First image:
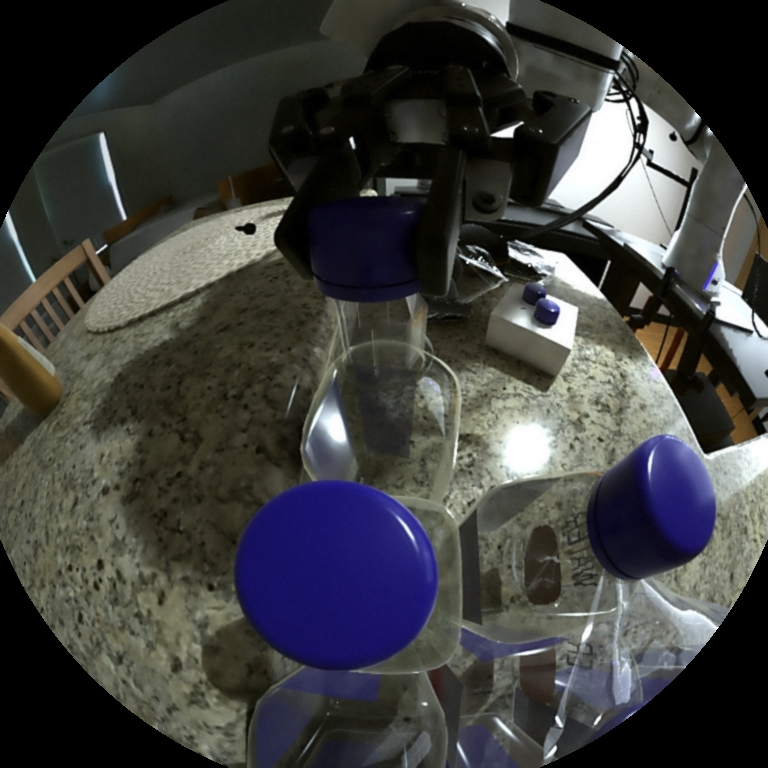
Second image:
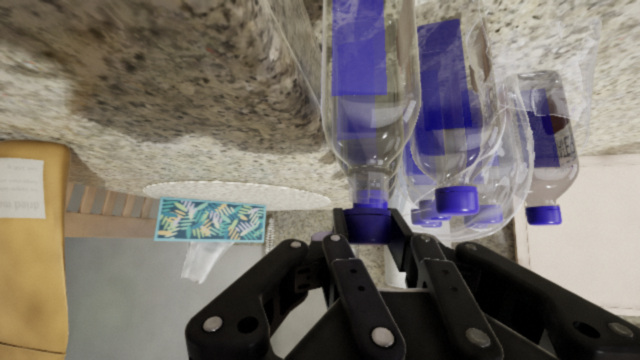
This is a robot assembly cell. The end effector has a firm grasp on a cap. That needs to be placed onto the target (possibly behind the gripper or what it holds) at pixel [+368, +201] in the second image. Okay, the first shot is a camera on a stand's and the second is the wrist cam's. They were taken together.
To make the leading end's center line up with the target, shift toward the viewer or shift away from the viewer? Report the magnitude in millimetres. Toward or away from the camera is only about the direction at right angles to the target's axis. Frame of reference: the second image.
Away, 2.3 mm

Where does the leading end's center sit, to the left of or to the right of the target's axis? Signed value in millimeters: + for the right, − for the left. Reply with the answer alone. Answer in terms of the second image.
-2.2

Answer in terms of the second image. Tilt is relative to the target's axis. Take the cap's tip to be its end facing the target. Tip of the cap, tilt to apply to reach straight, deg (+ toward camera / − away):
3.3°

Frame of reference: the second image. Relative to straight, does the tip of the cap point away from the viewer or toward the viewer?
away
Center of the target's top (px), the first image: [380, 302]
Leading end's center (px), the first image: [372, 275]
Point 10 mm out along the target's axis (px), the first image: [379, 269]
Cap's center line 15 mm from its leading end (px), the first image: [370, 221]
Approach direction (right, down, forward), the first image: [0.03, 0.66, 0.75]
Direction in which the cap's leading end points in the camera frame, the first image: [0.02, 0.70, 0.71]
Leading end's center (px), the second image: [365, 211]
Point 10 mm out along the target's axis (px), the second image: [369, 216]
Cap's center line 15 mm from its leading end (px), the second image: [366, 236]
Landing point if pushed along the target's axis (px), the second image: [365, 200]
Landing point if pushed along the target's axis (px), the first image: [373, 297]

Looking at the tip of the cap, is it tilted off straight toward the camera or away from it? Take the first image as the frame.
Toward

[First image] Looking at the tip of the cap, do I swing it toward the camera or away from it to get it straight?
Away
